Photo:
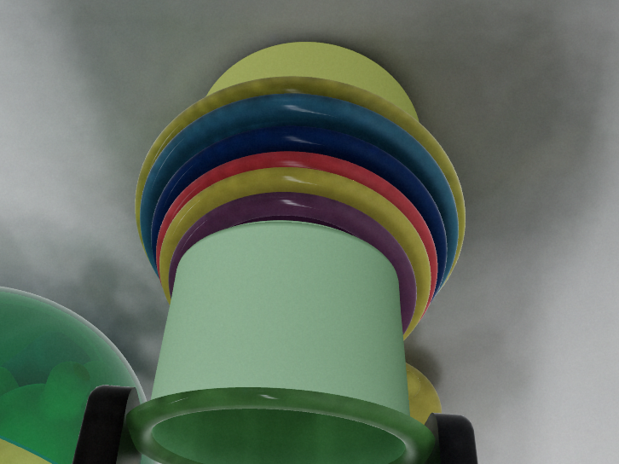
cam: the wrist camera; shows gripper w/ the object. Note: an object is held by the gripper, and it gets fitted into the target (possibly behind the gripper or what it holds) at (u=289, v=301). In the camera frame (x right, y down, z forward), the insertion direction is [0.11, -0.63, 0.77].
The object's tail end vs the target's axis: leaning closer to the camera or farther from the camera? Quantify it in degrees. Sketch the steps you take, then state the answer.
If it were straight, the object would be seen about 41° from end-on
It's seen about 60° from end-on
Its tail end leans 60 - 41 = 19° farther from the camera, so its leading end points closer to the camera
Answer: farther, 19 degrees
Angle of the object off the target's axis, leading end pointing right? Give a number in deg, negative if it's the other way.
-4
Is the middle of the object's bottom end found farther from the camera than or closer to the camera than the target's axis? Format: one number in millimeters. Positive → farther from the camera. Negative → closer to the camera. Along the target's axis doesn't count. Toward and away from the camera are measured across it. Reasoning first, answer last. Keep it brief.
Leading end at (287, 274), target at (289, 301)
Gap along the axis ≈ 13.5 mm
Pushed straight in, it lands at (292, 234)
Its miss has a component of 66.8 px closer to the camera
Scale that way ≈ 3.35 px/mm
Offset = 66.8 / 3.35 = 19.9 mm
Answer: -19.9
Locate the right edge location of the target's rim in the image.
(394, 315)
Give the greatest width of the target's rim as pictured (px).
208 px
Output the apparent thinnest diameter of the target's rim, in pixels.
152 px
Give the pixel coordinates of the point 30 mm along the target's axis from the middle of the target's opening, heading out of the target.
(277, 400)
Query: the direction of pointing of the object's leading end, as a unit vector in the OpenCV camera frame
[0.06, -0.86, 0.51]
